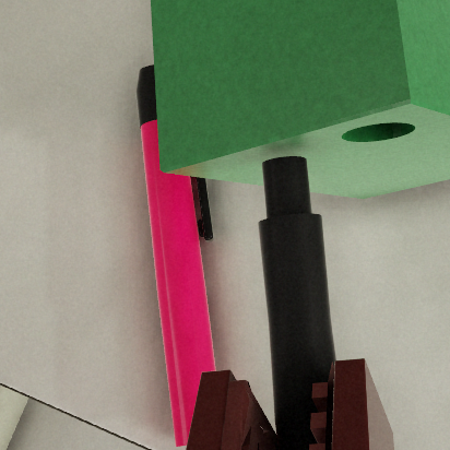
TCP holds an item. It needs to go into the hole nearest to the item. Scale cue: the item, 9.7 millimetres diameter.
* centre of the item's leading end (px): (284, 161)
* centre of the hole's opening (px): (378, 132)
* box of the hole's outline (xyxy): [341, 122, 415, 141]
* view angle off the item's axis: 77.5 degrees
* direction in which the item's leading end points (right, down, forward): [-0.12, -0.94, 0.32]
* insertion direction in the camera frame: [-0.12, -0.94, 0.31]
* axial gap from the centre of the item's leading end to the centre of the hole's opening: 2.1 mm
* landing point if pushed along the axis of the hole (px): (283, 148)

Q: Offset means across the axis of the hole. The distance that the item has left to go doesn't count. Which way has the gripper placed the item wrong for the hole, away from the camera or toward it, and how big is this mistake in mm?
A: Away from the camera, 3.4 mm.

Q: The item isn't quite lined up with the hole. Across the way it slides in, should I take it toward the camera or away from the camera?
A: toward
